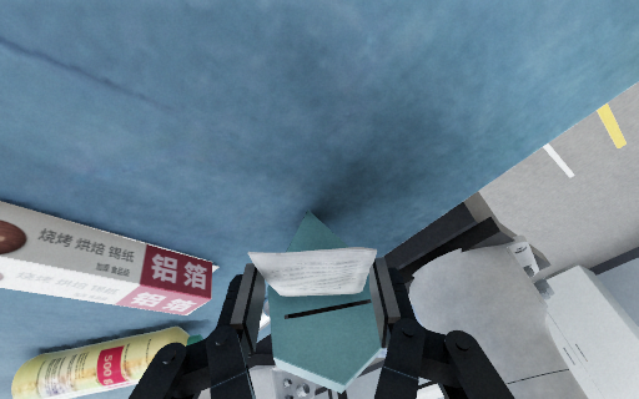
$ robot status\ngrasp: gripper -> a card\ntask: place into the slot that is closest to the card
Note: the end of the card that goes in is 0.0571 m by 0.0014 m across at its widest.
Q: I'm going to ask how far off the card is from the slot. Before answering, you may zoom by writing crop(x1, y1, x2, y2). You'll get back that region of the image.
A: crop(200, 180, 390, 370)
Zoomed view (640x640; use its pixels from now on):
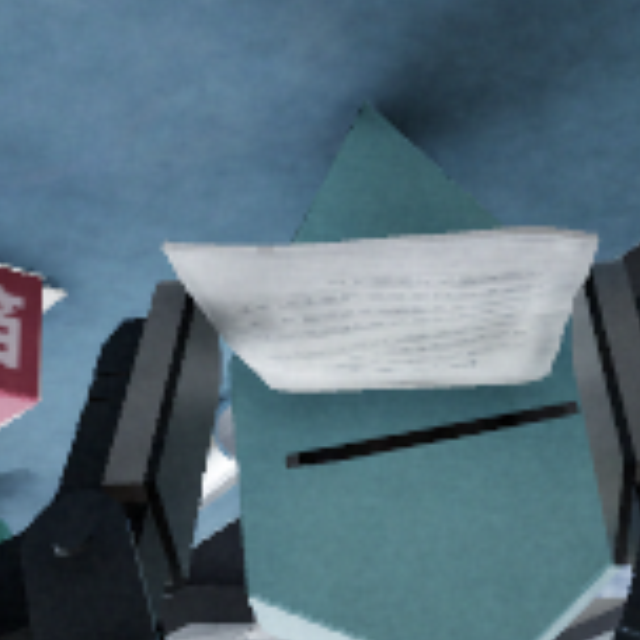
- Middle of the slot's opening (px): (434, 435)
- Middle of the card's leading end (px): (409, 385)
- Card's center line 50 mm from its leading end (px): (396, 329)
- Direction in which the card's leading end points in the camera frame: [0.05, 0.46, 0.89]
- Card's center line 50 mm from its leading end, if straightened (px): (412, 270)
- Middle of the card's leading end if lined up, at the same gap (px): (436, 412)
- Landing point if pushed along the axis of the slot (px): (408, 409)
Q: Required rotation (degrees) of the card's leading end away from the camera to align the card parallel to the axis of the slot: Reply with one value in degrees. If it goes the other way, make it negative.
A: -12
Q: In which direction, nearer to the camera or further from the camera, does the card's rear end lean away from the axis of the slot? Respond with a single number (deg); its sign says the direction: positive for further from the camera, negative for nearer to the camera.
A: -12
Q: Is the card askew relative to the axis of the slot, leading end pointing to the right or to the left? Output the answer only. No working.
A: Right
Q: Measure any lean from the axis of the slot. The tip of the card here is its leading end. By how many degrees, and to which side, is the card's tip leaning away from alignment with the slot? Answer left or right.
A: 2 degrees, right
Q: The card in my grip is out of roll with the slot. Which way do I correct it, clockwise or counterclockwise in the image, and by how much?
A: Counterclockwise, by 9°.
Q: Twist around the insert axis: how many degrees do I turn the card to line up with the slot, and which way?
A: 9°, counterclockwise
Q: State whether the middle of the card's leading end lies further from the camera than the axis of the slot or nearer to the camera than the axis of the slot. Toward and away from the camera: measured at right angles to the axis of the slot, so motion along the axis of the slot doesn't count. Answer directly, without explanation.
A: Further
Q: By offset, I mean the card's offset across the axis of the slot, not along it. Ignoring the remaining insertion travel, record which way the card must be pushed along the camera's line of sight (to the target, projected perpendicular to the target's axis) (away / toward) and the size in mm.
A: Toward, 5.3 mm
